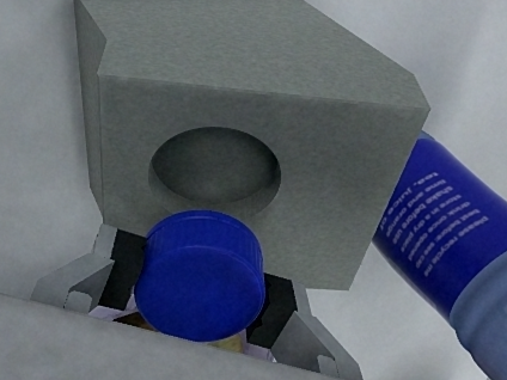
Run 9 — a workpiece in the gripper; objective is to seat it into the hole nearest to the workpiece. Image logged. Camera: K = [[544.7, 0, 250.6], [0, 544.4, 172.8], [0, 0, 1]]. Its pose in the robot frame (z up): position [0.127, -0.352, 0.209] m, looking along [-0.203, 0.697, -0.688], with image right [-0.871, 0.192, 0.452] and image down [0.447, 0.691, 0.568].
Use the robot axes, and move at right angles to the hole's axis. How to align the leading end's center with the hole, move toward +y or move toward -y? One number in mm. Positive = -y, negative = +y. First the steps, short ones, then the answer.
Move to the right ≈ 4.1 mm, along [-0.88, 0.26, 0.41]
Move away from the viewer ≈ -16.9 mm, along [0.25, 0.97, -0.07]
y: 4.1 × 0.26 + -16.9 × 0.97 = -15.3 mm
So: 15.3
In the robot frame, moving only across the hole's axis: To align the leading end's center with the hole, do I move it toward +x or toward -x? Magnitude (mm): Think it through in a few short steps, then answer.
Move to the right ≈ 4.1 mm, along [-0.88, 0.26, 0.41]
Move away from the viewer ≈ -16.9 mm, along [0.25, 0.97, -0.07]
x: 4.1 × -0.88 + -16.9 × 0.25 = -7.8 mm
So: -x, 7.8 mm
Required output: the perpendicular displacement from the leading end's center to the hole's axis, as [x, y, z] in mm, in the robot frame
[-7.9, -15.3, 2.8]
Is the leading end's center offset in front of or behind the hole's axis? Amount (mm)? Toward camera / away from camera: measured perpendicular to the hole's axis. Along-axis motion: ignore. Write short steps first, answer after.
Leading end at x=200, y=260, hole at x=214, y=179
Gap along the axis ≈ 20.8 mm
Pushed straight in, it lands at x=202, y=214
Its miss has a component of 34.7 px away from the viewer
Scale that way ≈ 2.05 px/mm
Offset = 34.7 / 2.05 = 16.9 mm
So: Behind, 16.9 mm
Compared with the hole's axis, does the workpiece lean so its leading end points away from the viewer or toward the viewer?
Away
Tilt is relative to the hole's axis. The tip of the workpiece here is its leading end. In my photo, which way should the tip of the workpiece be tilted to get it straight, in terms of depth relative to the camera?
Toward the camera
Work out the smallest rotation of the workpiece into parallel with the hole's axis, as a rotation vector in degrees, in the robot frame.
[-11, 3, 5]
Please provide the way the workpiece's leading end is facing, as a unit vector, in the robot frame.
[-0.35, 0.25, -0.90]
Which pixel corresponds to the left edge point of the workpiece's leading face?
x=138, y=259
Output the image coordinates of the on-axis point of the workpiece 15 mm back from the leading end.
x=199, y=291
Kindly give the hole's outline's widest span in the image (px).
133 px
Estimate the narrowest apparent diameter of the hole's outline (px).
98 px
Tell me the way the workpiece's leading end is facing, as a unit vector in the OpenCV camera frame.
[-0.06, -0.50, 0.86]
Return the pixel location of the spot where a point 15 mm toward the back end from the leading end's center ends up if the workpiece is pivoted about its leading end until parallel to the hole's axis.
x=199, y=298
